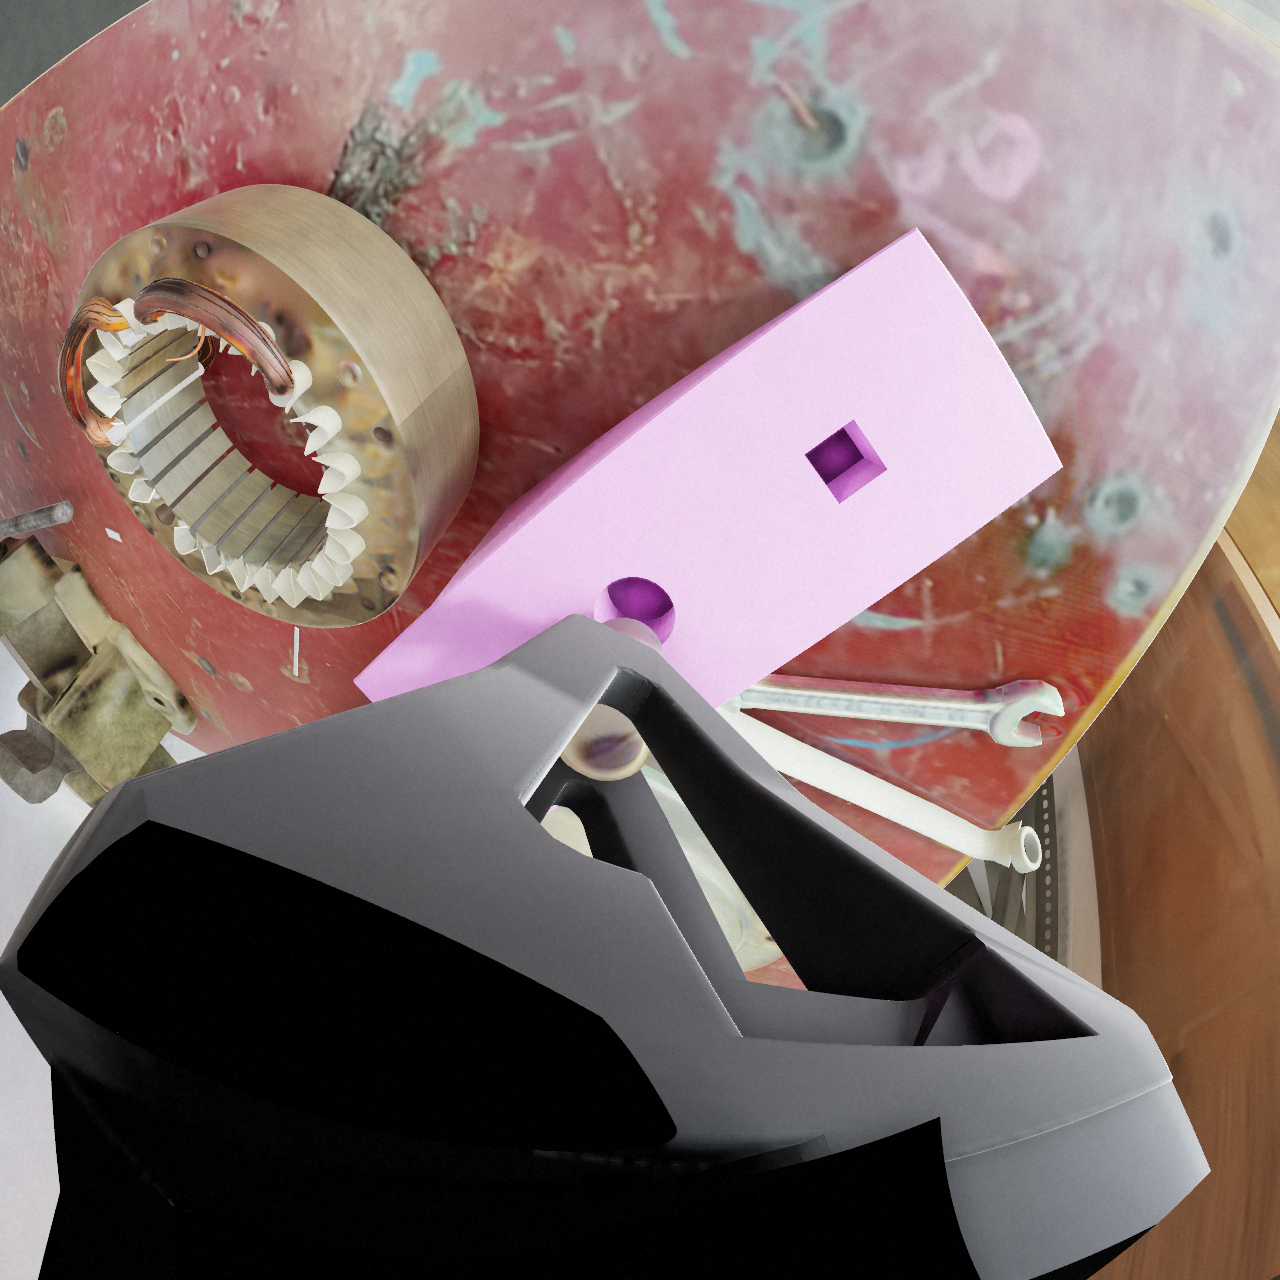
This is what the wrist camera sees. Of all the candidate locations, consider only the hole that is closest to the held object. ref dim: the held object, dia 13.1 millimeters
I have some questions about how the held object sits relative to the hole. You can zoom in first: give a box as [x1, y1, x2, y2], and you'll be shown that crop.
[510, 530, 760, 780]
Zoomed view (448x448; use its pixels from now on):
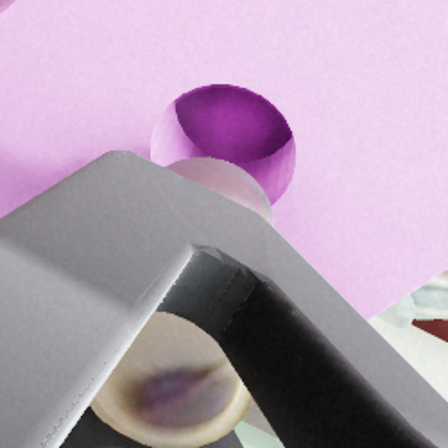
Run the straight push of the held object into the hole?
No. Move the held object 4.0 mm closer to the camera. Then slide it straight in.
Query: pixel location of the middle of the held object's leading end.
(204, 221)
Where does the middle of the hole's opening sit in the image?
(222, 154)
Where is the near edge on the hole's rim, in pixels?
(242, 87)
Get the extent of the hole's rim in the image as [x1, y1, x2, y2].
[150, 84, 296, 221]
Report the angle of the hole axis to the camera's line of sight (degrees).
22
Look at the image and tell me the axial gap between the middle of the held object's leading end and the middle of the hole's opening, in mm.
7.5
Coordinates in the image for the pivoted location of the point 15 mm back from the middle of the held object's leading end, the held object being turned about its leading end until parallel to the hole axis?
(182, 296)
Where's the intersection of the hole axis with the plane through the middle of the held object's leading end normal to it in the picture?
(214, 183)
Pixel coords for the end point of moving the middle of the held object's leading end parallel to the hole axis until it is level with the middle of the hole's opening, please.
(213, 190)
